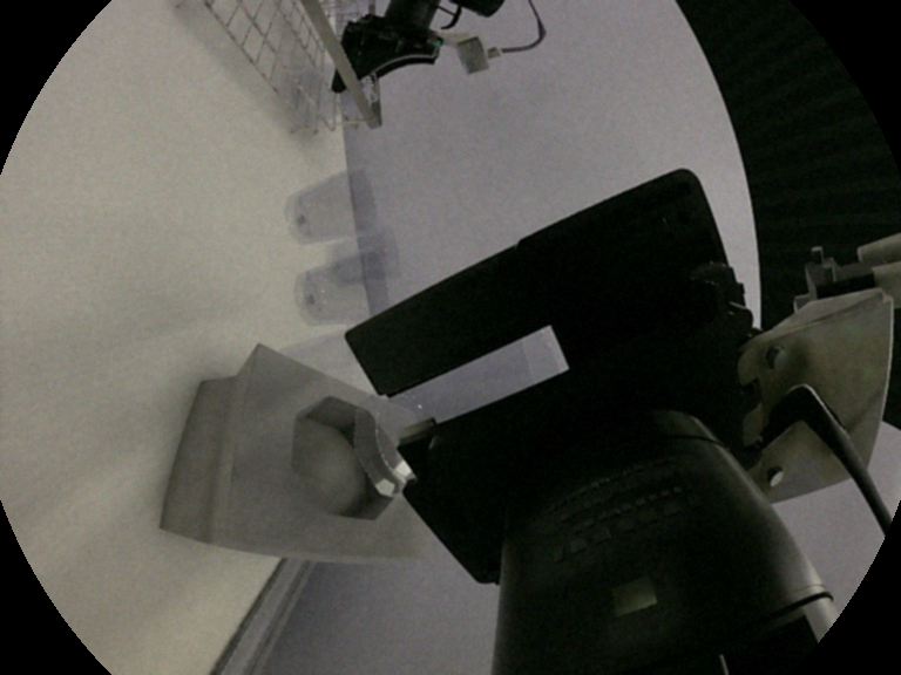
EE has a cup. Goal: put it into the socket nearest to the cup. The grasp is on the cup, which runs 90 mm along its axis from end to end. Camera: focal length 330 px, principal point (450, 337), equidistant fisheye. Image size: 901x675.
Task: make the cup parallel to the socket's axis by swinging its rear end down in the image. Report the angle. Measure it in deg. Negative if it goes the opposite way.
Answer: -10

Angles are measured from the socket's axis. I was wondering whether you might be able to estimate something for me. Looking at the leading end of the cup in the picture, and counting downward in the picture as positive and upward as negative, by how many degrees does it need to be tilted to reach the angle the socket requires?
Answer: +10°

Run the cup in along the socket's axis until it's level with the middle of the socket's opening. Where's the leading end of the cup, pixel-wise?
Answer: (370, 456)

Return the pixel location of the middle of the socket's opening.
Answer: (350, 456)

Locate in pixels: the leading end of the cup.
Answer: (396, 443)

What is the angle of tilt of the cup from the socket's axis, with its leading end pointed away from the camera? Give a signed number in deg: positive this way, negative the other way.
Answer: -3

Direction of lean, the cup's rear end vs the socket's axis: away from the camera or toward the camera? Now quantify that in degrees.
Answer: Away, 3°

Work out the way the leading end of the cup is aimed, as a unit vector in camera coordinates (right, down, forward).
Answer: [-0.84, 0.38, 0.37]

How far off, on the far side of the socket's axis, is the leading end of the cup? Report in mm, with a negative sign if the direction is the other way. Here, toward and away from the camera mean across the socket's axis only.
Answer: 13.7

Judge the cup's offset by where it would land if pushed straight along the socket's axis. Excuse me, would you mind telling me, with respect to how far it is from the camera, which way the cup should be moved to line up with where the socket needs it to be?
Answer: Nearer the camera

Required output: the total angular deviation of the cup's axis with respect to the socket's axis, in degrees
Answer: 11°
